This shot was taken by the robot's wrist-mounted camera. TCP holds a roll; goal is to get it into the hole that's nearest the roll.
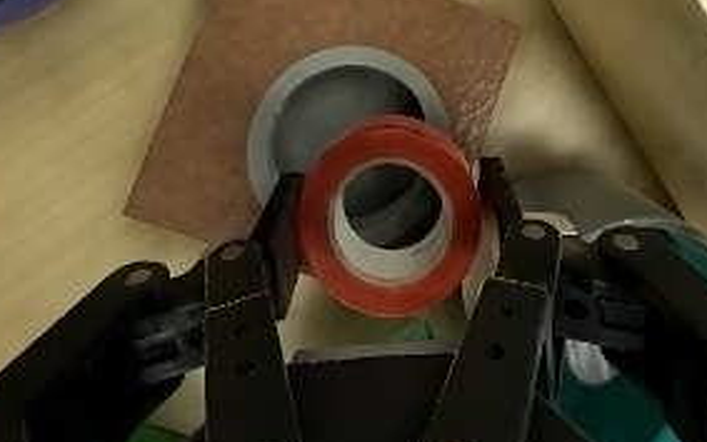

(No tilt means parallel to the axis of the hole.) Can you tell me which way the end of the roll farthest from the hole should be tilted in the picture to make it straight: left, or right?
Right

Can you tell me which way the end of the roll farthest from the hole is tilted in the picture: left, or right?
Left

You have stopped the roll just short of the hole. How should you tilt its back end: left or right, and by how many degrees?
Right, 7.1°

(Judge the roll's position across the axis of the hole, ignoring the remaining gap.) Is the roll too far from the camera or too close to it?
Too far from the camera, by 17.2 mm.

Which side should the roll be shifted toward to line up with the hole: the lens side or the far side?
the lens side

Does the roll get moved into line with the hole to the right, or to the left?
left

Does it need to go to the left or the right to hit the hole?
left

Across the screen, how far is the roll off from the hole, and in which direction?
10.7 mm to the right
